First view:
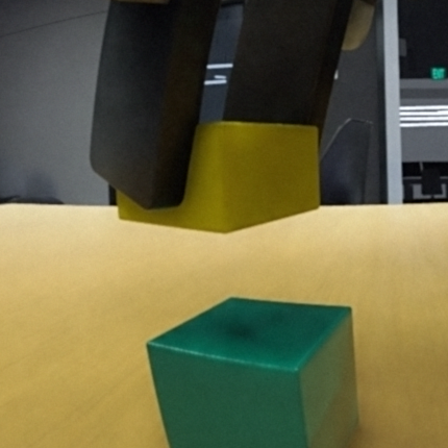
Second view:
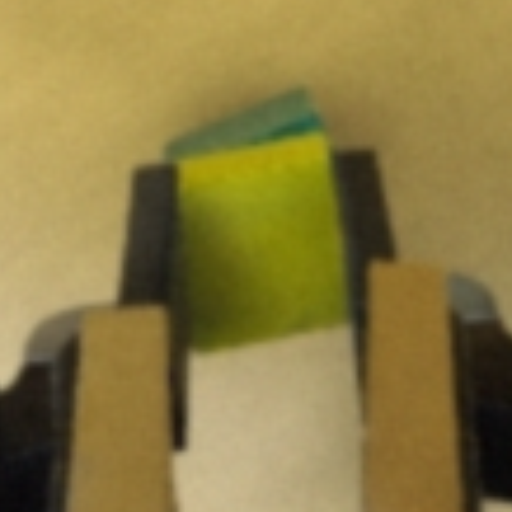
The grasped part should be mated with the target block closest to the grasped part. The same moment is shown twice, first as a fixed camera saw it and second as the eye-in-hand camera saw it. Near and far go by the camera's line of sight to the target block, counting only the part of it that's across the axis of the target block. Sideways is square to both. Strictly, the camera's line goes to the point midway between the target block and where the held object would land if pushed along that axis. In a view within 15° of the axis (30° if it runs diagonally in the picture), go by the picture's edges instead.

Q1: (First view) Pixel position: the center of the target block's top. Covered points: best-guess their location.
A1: (255, 324)
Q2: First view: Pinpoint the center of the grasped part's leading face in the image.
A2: (219, 215)
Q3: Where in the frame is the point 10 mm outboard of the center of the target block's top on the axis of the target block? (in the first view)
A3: (250, 269)
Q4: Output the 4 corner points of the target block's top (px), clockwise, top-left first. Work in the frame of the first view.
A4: (142, 341), (230, 295), (353, 305), (298, 370)
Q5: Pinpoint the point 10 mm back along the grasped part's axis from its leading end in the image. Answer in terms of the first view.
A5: (216, 157)
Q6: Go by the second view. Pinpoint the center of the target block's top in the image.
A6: (269, 218)
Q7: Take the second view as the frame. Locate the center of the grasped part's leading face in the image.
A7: (259, 225)
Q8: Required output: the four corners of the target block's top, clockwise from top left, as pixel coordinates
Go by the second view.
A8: (158, 179), (317, 112), (378, 257), (221, 323)
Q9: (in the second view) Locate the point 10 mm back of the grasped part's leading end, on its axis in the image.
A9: (260, 246)
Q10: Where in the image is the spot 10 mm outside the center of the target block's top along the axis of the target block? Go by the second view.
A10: (272, 236)
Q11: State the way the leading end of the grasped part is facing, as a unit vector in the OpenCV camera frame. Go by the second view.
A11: [-0.01, -0.16, 0.99]
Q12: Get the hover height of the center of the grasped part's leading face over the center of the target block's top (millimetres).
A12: 19 mm
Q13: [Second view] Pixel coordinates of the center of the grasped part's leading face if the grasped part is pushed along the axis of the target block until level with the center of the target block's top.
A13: (254, 193)
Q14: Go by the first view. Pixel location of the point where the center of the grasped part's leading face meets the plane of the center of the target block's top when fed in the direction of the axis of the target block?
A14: (228, 322)
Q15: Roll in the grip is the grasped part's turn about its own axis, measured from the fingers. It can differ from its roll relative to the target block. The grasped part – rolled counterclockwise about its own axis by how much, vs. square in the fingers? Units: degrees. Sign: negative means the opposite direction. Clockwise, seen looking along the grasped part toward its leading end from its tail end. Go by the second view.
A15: 6
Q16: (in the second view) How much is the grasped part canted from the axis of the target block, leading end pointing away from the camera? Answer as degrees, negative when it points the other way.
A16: -1
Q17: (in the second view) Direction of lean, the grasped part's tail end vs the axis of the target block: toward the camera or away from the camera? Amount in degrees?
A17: away, 1°
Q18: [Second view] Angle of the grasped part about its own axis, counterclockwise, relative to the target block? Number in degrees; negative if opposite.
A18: -11
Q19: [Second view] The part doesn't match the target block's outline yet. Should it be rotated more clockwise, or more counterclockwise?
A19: It should be rotated more counterclockwise.
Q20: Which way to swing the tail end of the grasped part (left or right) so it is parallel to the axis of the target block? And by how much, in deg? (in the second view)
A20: right, 2°
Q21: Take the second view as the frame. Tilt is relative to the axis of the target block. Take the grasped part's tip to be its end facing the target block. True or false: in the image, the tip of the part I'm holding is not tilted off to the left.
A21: True
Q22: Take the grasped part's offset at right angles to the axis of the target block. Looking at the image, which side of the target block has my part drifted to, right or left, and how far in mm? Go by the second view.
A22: Left, 2 mm
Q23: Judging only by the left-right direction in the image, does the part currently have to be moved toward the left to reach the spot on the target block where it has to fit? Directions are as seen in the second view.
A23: No
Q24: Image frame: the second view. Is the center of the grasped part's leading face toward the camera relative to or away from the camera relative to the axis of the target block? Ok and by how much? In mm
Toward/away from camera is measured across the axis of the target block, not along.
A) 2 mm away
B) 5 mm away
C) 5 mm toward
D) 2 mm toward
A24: C
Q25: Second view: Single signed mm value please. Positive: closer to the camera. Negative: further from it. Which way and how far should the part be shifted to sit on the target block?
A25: -5
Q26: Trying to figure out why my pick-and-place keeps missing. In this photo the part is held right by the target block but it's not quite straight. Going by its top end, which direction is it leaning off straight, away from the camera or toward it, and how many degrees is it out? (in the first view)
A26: Toward the camera, 2°
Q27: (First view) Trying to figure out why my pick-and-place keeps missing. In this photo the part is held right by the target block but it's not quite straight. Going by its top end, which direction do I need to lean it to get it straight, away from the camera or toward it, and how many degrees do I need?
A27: Away from the camera, 2°
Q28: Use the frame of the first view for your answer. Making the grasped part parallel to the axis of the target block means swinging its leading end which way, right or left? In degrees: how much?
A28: left, 1°
